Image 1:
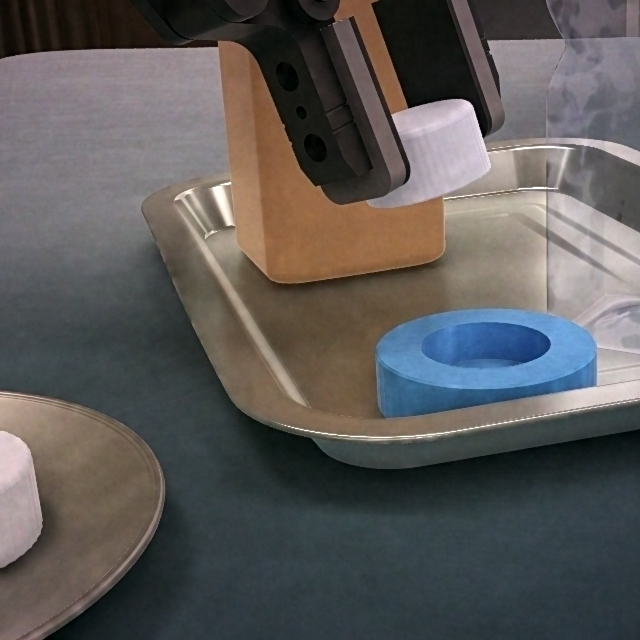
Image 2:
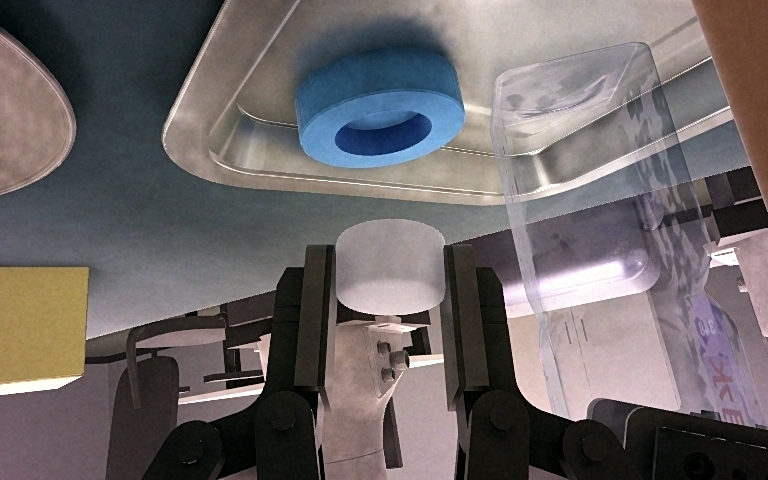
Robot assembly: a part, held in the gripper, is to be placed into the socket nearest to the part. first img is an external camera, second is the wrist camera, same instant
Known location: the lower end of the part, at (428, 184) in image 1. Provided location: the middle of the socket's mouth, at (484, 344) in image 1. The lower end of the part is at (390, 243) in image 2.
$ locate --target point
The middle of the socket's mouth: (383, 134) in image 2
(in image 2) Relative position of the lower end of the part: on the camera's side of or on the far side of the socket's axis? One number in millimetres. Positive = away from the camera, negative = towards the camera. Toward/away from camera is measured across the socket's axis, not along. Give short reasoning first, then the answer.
Image 2: leading end at (390, 243), socket at (383, 134)
Image 1: leading end at (428, 184), socket at (484, 344)
Let g be the gap along the axis, d the offset away from image 2's camera, and s the offset to the right in image 2
s ≈ -3.1 mm
In image 2 it looks 28.9 mm out along the axis: 0.9 g + 0.43 d = 28.9
In image 1 it looks -11.9 mm across the axis (right is positive): 0.84 d + 0.54 s = -11.9
Solving: g = 37.9 mm, d = -12.2 mm
=> -12.2
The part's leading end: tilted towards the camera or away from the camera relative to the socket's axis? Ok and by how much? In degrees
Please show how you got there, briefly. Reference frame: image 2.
If it were straight, the part would be seen about 76° from end-on
It's seen about 64° from end-on
Its tail end leans 76 - 64 = 12° towards the camera, so its leading end points away from the camera
=> Away, 12 degrees
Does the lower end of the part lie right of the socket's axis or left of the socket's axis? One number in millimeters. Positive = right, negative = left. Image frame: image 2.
-3.1
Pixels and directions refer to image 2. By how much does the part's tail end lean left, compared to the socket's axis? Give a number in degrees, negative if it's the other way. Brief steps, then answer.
Leading end at (390, 243)
10 mm back along its center line: (391, 278)
If it were straight, that would be at (396, 279)
The difference has a component of 5.0 px left
At about 3.78 px/mm, that's 5.0 / 3.78 = 1.3 mm
Its tail end leans asin(1.3 / 10) = 7° that way, so its leading end points right
=> +7
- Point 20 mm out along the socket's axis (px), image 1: (483, 262)
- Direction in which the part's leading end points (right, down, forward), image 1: [0.30, 0.91, 0.29]
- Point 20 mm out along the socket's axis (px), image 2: (393, 195)
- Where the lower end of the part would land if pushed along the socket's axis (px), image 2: (370, 118)
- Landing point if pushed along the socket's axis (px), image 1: (434, 339)
